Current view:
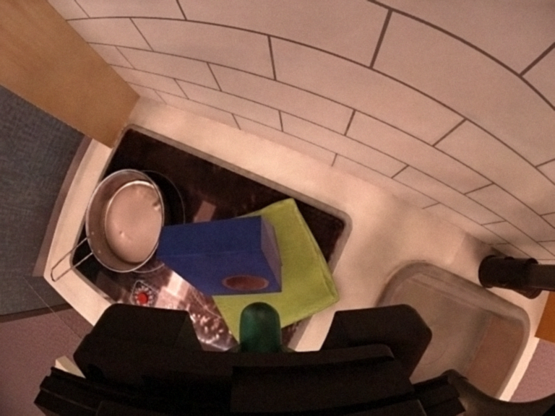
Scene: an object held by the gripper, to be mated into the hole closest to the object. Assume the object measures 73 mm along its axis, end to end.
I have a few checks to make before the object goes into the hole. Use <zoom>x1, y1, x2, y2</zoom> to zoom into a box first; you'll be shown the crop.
<zoom>200, 240, 320, 360</zoom>
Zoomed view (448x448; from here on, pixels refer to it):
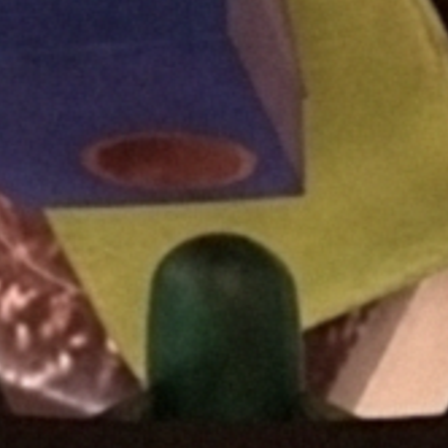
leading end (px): [221, 234]
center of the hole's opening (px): [169, 163]
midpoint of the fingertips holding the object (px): [219, 411]
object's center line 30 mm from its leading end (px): [221, 402]
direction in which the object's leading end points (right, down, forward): [-0.02, -0.81, 0.59]
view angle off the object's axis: 74°
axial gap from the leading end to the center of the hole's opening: 14 mm
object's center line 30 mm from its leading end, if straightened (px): [223, 402]
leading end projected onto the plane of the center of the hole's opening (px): [221, 159]
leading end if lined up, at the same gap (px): [167, 237]
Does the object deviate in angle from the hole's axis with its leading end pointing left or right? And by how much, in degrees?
right, 1°
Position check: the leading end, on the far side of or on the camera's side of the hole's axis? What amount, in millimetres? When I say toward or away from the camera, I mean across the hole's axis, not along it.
camera's side, 3 mm
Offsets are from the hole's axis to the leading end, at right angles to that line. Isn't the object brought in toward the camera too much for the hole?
Yes
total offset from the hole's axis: 10 mm
